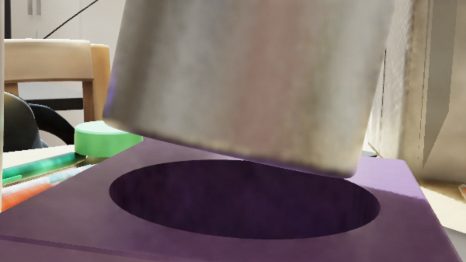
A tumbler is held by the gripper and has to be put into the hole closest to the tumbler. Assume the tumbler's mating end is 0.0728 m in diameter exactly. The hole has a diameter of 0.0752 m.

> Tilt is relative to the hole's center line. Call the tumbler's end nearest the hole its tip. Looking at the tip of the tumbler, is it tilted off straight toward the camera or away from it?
Toward
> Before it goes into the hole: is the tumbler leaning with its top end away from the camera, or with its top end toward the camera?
away
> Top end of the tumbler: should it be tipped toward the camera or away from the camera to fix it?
toward
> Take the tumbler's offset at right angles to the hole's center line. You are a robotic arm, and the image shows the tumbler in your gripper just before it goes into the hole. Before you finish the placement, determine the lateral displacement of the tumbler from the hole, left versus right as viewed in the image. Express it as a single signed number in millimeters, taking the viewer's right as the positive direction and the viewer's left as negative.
-5.3 mm
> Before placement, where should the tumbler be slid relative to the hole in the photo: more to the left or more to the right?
It should be slid more to the right.
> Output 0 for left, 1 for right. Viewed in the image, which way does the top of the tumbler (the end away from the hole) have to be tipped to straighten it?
0
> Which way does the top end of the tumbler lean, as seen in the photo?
Right
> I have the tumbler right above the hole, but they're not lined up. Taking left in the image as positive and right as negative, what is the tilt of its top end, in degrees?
-9°
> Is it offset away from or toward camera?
Away
